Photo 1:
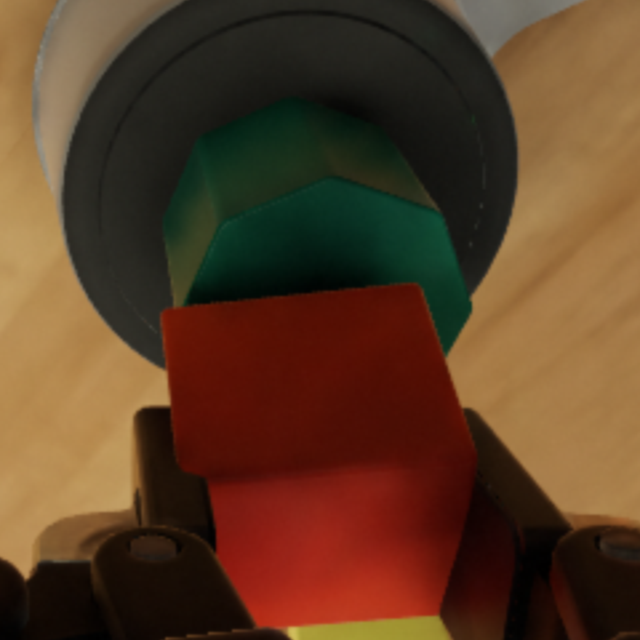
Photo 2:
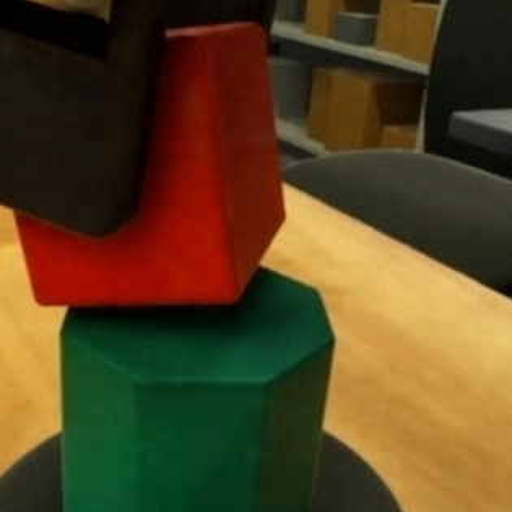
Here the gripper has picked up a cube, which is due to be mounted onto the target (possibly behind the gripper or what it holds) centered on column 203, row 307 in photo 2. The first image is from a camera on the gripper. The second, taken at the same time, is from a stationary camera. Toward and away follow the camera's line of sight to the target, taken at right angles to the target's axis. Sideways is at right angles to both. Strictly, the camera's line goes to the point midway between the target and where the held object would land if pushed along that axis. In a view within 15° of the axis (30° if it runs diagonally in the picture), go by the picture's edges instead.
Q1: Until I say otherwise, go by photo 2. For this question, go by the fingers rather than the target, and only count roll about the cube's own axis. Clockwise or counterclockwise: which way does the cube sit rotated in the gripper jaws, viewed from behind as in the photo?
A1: Counterclockwise
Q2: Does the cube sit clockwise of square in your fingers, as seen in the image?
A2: No
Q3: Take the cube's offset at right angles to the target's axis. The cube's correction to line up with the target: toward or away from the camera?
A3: Toward
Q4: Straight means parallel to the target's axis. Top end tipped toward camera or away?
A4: away
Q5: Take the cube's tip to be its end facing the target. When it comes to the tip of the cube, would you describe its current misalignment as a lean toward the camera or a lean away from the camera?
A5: Toward
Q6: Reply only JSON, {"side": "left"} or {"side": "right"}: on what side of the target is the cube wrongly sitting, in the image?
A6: {"side": "left"}
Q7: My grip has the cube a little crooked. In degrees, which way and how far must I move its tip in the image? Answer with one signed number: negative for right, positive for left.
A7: 11°
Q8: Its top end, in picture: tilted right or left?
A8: left
